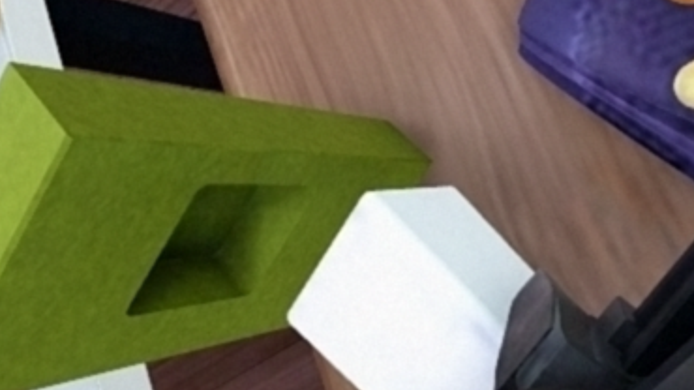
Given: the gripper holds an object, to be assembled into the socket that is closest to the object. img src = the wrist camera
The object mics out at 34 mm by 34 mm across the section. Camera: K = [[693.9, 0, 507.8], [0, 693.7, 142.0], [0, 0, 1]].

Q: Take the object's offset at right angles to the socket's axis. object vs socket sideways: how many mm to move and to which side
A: 22.3 mm, left
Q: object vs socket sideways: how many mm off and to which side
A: 22.3 mm, right
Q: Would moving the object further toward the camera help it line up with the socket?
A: No
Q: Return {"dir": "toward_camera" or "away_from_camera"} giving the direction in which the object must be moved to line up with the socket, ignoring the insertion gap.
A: {"dir": "away_from_camera"}
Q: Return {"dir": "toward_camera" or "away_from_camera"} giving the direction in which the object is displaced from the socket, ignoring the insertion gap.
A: {"dir": "toward_camera"}
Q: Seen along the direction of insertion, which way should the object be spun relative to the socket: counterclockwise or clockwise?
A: It should be spun clockwise.
